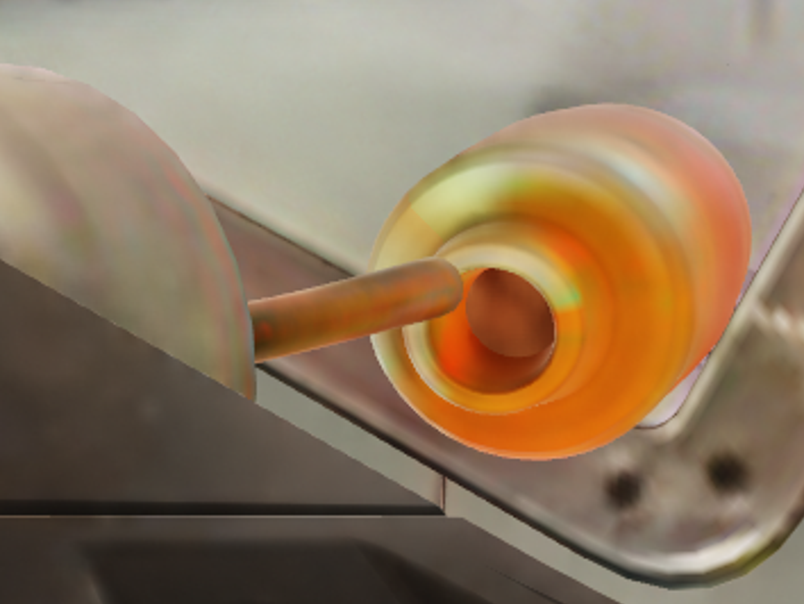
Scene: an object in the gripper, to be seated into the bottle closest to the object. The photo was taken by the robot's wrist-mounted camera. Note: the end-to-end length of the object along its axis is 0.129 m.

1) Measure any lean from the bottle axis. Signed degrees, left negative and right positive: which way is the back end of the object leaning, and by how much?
-5°
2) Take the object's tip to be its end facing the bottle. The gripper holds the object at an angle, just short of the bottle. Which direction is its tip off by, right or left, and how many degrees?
Right, 5 degrees
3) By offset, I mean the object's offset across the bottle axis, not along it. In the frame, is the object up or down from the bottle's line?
It's up from the line in the frame.
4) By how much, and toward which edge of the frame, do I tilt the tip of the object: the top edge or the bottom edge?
5° toward the top edge
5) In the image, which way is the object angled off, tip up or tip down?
Tip down
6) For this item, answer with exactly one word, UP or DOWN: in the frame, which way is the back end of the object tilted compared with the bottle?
UP
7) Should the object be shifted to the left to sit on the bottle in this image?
No
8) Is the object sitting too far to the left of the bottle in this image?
Yes
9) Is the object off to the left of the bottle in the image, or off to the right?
It's off to the left.
